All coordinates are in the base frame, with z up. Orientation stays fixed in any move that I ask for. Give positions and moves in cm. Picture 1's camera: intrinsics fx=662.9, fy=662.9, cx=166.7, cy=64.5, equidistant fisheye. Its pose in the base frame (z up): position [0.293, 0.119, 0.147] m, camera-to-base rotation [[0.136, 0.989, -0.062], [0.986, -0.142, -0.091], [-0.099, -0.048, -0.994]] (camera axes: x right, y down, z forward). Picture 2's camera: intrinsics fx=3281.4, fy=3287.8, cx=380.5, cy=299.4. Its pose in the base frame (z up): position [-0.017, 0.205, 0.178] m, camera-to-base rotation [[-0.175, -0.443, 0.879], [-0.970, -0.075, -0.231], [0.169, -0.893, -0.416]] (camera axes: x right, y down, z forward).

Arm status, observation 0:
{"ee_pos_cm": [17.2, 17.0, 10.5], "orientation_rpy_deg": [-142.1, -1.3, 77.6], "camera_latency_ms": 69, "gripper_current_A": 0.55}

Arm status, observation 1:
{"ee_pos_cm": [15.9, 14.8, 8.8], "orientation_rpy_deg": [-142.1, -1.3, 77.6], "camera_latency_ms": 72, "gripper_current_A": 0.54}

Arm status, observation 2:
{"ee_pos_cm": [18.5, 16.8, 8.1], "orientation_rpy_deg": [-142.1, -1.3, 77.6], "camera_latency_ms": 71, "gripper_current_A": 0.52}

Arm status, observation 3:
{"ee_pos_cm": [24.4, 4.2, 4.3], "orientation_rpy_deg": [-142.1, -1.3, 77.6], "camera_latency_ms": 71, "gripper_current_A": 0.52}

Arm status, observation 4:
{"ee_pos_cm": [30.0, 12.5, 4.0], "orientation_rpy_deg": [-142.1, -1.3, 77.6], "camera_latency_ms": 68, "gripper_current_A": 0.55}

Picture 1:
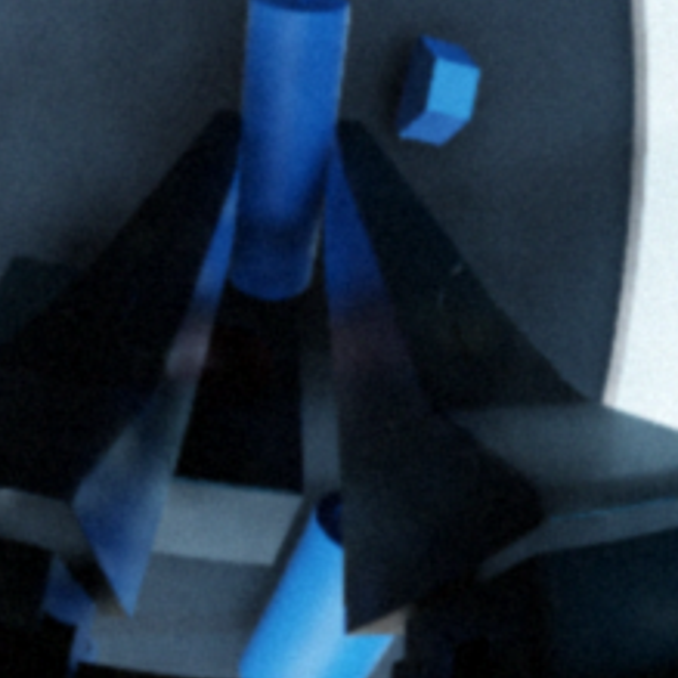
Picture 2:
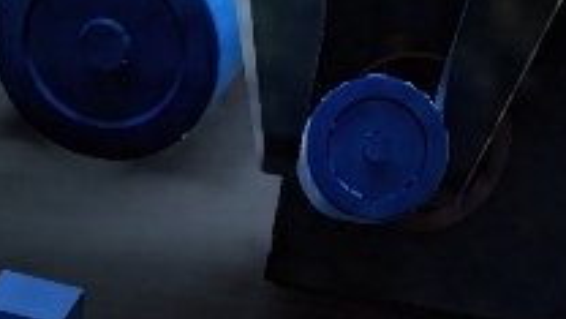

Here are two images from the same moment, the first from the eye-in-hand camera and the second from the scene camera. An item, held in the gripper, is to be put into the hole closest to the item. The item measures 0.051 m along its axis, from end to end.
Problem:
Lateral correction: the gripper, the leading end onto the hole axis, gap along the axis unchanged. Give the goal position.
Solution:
[30.0, 12.0, 4.4]
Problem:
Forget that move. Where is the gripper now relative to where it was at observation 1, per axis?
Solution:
[14.1, -2.3, -4.8]
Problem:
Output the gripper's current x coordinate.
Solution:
30.0 cm
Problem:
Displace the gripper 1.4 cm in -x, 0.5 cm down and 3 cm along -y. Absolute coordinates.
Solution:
[28.6, 9.5, 3.5]
